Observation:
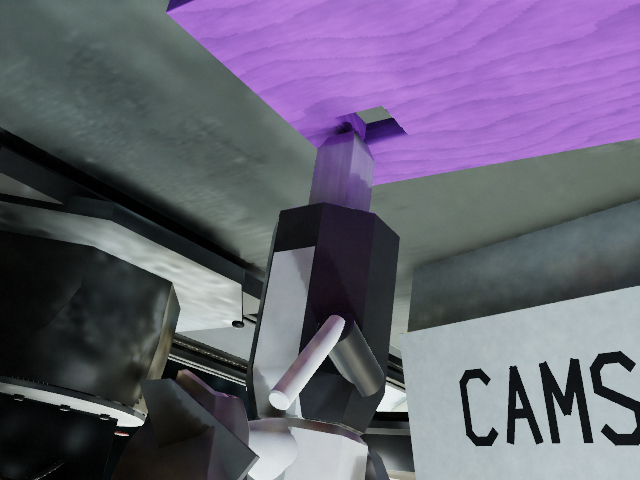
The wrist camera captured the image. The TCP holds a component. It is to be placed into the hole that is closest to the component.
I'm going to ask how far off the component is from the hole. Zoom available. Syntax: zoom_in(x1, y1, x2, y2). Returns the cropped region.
zoom_in(190, 20, 450, 280)
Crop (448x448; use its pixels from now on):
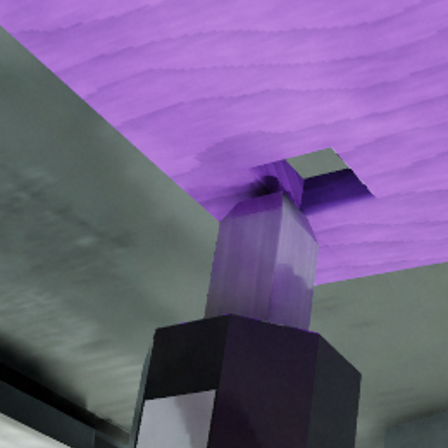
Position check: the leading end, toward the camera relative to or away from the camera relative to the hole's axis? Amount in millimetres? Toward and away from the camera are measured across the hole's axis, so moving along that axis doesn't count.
Away, 3.7 mm
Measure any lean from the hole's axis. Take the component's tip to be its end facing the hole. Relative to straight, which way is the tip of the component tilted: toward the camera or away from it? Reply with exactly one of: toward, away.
away
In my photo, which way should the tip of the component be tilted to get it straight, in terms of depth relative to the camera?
Toward the camera
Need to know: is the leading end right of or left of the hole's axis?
Left
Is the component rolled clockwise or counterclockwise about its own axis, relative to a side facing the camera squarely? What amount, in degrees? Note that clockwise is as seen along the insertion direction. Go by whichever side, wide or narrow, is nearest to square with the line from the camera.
Counterclockwise, 36°
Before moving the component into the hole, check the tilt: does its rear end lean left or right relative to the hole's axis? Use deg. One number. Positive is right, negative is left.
1
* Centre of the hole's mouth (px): (313, 184)
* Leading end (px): (272, 209)
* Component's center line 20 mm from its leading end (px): (254, 339)
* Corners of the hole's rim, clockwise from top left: (253, 169), (330, 150), (373, 198), (298, 214)
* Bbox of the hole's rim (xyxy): [253, 150, 373, 214]
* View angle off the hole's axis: 57°
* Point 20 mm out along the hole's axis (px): (294, 317)
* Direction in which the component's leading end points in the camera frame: [0.14, -0.89, 0.43]
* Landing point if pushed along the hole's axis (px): (275, 193)
